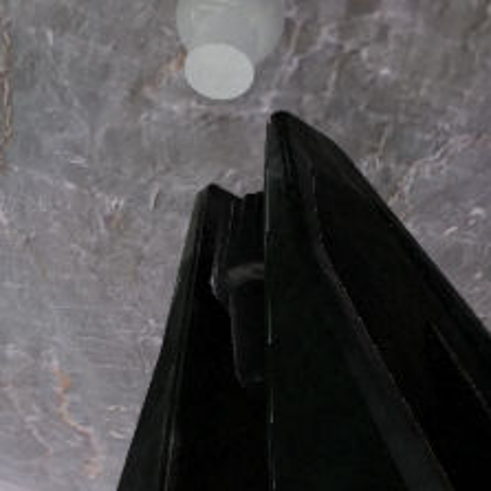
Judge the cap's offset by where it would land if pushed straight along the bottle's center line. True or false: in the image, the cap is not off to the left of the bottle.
True
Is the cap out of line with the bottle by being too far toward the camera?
No
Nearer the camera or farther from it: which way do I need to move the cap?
Nearer the camera.
